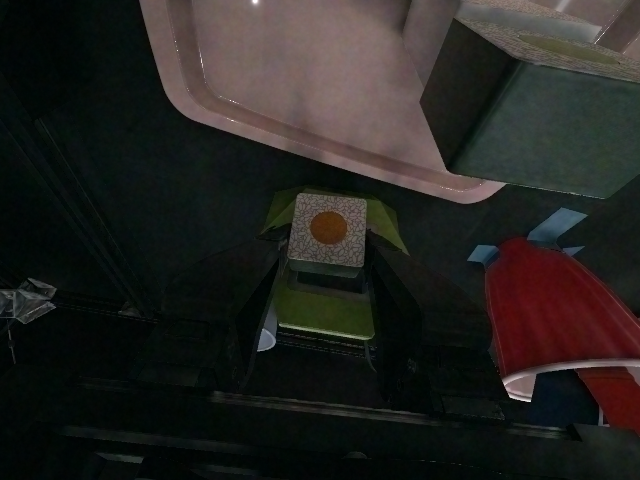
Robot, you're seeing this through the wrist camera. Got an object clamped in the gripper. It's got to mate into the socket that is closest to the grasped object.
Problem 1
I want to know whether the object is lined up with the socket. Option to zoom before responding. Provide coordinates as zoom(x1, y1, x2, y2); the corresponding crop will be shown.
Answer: zoom(250, 180, 420, 350)
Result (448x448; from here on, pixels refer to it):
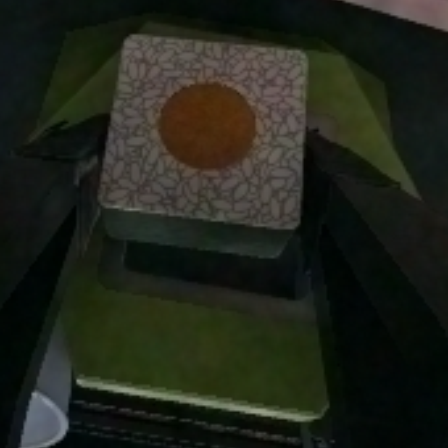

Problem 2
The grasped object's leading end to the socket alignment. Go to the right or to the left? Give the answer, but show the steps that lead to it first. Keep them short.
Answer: Leading end at [201, 166], socket at [225, 196]
Gap along the axis ≈ 8.4 mm
Pushed straight in, it lands at [197, 179]
Its miss has a component of 31.9 px to the left
Scale that way ≈ 4.4 px/mm
Offset = 31.9 / 4.4 = 7.2 mm
So: right

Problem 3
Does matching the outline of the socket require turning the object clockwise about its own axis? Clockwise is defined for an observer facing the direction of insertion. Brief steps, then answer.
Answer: Across its leading end, its midline runs from [117, 156] to [286, 175]
Matched to the socket, that would run from [118, 153] to [285, 178]
So it's rolled about 2° anticlockwise
So: yes

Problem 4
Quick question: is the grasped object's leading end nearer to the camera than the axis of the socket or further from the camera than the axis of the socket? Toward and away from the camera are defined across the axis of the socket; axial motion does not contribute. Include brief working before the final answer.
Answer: Leading end at [201, 166], socket at [225, 196]
Gap along the axis ≈ 8.4 mm
Pushed straight in, it lands at [197, 179]
Its miss has a component of 6.6 px further from the camera
Scale that way ≈ 4.09 px/mm
Offset = 6.6 / 4.09 = 1.6 mm
So: further

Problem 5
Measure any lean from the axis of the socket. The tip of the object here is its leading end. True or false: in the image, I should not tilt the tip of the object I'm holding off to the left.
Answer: False
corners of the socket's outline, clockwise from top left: [151, 101], [319, 130], [306, 302], [119, 271]
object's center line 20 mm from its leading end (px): [206, 126]
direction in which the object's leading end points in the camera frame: [-0.03, 0.38, 0.92]
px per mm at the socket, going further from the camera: 4.1
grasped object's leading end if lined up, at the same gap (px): [230, 183]
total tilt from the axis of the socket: 4°
